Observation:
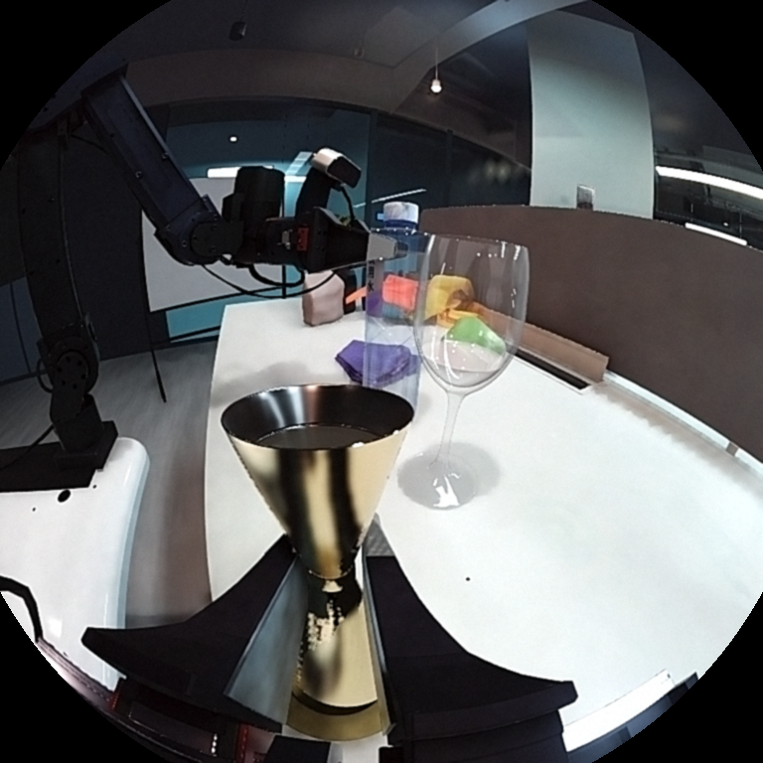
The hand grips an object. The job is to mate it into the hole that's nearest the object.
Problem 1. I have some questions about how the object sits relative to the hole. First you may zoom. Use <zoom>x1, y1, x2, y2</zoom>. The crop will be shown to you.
<zoom>140, 343, 560, 763</zoom>
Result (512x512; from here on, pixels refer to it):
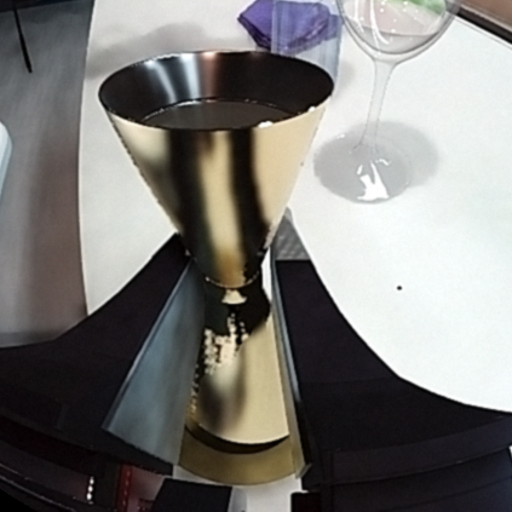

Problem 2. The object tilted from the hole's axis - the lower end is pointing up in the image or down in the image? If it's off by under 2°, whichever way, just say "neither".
down

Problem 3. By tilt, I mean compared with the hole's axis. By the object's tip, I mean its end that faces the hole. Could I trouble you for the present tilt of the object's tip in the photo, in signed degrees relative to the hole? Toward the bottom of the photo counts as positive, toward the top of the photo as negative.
+12°

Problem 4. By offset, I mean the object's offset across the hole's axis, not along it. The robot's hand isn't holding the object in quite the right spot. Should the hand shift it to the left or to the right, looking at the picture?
It should shift it to the left.

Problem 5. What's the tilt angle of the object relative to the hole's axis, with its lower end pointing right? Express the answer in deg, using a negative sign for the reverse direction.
2

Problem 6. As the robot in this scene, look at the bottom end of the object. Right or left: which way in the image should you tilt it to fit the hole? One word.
left

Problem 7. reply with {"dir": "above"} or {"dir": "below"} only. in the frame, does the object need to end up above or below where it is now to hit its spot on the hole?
{"dir": "below"}

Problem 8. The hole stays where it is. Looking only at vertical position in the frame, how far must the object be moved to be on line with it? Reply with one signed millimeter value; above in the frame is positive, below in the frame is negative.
-4 mm
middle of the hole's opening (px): (238, 397)
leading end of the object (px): (249, 384)
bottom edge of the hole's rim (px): (233, 454)
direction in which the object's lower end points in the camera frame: [-0.02, 0.97, 0.23]

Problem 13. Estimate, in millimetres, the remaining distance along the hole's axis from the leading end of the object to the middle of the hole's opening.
Can't tell exactly from nearly end-on: roughly 8 to 27 mm. A look from the side would help.
